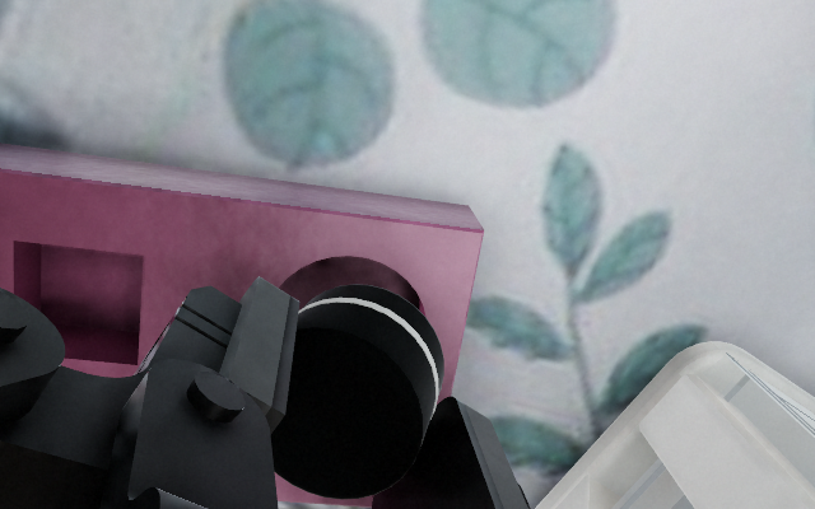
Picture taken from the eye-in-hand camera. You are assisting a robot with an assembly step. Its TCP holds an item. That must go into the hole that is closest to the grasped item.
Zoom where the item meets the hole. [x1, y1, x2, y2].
[160, 149, 520, 509]
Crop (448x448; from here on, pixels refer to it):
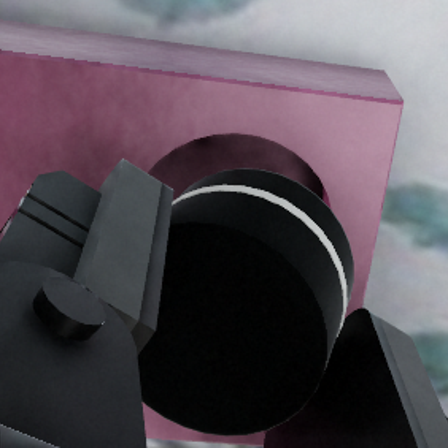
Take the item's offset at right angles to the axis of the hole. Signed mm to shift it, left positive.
3.5 mm
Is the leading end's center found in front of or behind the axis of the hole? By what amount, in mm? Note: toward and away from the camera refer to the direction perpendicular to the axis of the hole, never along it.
Behind, 0.9 mm
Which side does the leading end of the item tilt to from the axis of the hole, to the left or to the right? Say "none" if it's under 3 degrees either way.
Right
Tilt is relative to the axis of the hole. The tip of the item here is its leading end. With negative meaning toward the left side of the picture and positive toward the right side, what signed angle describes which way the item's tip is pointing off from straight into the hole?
+19°
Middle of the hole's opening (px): (231, 229)
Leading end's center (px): (258, 257)
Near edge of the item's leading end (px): (253, 164)
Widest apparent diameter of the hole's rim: 205 px
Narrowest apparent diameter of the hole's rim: 184 px
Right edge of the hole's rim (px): (333, 221)
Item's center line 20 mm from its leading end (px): (209, 333)
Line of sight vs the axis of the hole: 25 degrees
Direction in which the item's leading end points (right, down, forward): [0.23, -0.32, 0.92]
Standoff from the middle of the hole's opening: 7.4 mm
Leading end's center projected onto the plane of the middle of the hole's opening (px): (256, 233)
